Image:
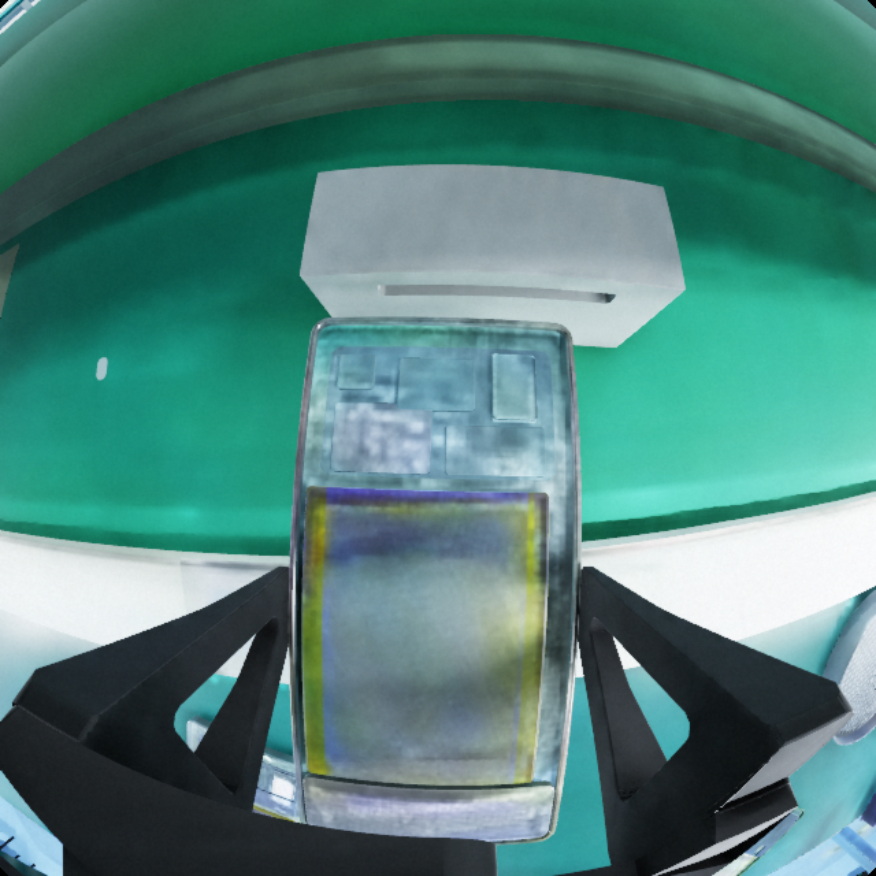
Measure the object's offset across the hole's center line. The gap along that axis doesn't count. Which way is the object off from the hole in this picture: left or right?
left
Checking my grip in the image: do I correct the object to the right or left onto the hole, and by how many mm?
Right, 18 mm
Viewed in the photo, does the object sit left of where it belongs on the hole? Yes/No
Yes
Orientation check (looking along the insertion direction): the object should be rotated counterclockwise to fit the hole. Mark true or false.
True
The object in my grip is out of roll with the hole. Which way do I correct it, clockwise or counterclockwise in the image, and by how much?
Counterclockwise, by 2°.
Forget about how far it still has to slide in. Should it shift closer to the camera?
No
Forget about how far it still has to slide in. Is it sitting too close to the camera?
Yes
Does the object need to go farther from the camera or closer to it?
Farther from the camera, by 8 mm.
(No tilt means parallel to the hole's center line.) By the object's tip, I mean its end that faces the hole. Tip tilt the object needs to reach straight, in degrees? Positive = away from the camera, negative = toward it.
-8°
